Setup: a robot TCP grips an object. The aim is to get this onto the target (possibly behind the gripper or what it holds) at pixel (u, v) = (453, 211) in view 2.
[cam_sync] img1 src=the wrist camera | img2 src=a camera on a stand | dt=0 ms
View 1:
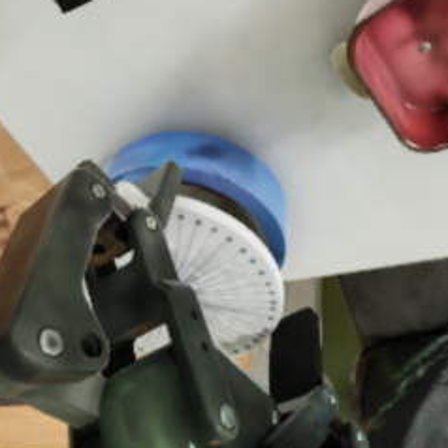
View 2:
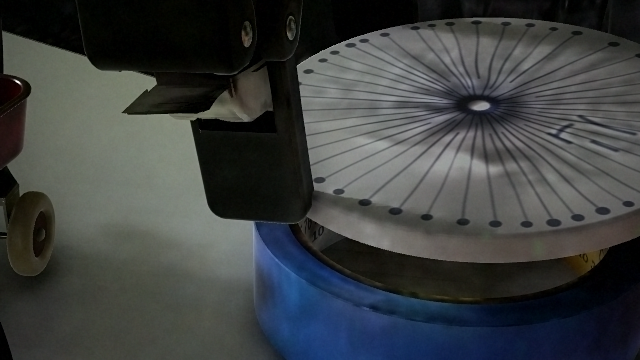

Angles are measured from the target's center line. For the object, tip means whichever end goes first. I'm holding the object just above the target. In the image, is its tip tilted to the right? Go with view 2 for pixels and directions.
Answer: Yes
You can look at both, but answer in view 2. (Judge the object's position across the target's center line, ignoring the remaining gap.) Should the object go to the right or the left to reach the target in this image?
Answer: The left
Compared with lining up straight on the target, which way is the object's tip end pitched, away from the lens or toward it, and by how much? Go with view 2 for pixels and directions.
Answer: Away from the lens, 5°
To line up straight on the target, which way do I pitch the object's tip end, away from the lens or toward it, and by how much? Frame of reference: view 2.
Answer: Toward the lens, 5°
